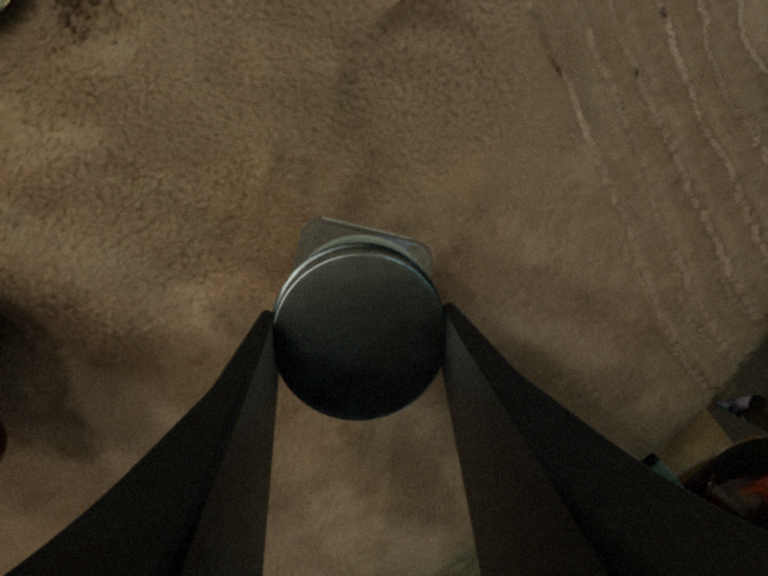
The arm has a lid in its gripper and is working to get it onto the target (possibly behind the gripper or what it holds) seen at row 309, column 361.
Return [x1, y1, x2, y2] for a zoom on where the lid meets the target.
[220, 200, 530, 510]
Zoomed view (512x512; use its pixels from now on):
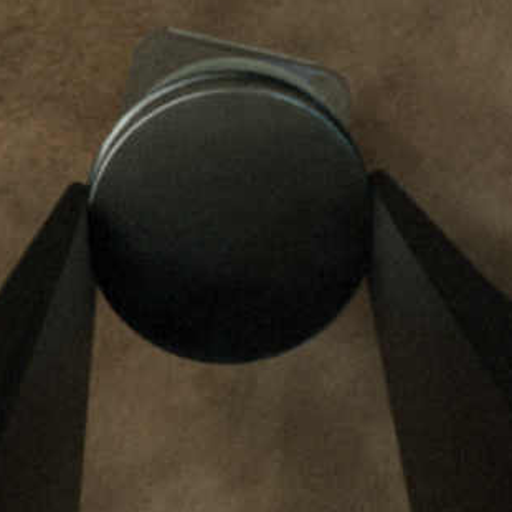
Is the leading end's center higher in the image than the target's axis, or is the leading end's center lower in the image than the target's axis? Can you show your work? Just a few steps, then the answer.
Leading end at (229, 210), target at (234, 180)
Gap along the axis ≈ 4.7 mm
Pushed straight on, it lands at (227, 204)
Its miss has a component of 24.2 px down in the image
Scale that way ≈ 6.19 px/mm
Offset = 24.2 / 6.19 = 3.9 mm
So: lower
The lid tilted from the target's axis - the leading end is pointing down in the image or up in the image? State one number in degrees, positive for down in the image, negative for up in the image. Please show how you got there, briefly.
Leading end at (229, 210)
10 mm back along its center line: (232, 230)
If it were straight, that would be at (233, 224)
The difference has a component of 5.5 px down in the image
At about 6.83 px/mm, that's 5.5 / 6.83 = 0.8 mm
Its rear end leans asin(0.8 / 10) = 5° that way, so its leading end points up in the image
So: -5
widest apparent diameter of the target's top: 244 px
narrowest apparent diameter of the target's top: 237 px
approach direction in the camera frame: [-0.11, -0.13, 0.98]
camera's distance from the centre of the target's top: 14.4 cm
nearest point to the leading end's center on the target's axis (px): (236, 185)
